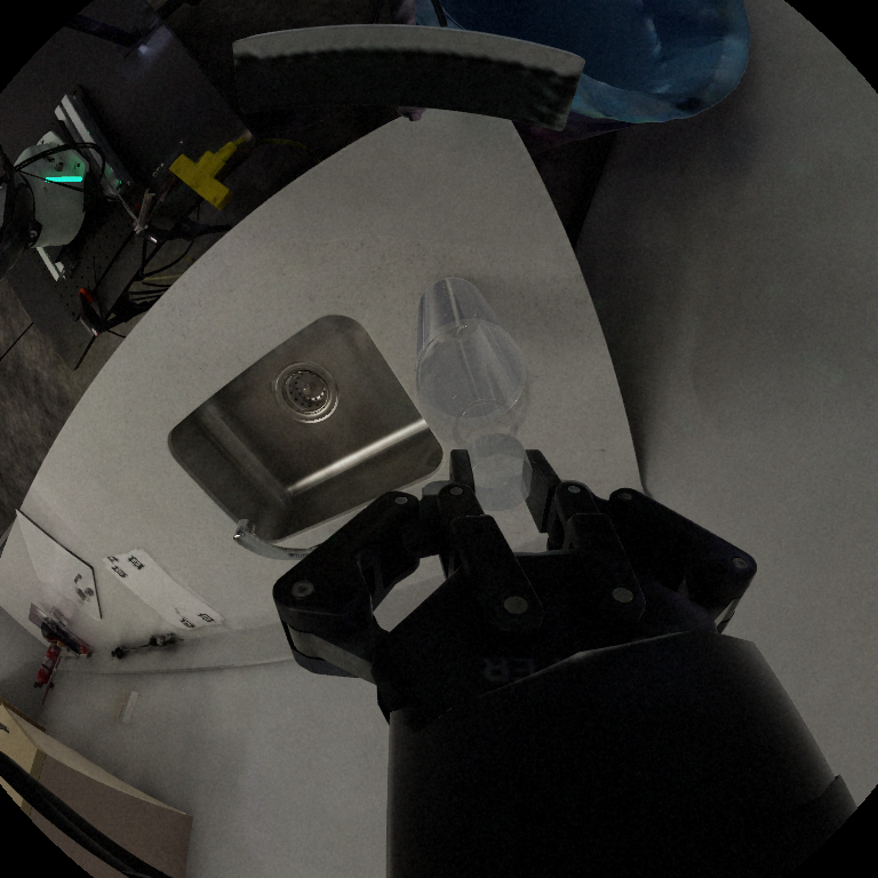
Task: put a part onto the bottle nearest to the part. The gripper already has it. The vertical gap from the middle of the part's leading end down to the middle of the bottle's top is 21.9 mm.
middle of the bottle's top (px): (486, 430)
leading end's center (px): (494, 462)
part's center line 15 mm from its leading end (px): (499, 481)
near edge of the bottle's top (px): (478, 401)
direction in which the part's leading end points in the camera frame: [-0.01, -0.49, 0.87]
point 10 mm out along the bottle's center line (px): (489, 441)
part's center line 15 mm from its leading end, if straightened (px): (499, 482)
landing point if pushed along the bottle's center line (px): (487, 436)
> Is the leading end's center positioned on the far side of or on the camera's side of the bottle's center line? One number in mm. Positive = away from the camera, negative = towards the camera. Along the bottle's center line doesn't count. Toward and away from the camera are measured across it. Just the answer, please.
3.5
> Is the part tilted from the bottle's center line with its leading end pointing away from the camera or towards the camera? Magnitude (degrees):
away, 3°
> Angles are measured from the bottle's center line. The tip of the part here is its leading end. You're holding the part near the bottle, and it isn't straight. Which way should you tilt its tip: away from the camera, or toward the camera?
toward
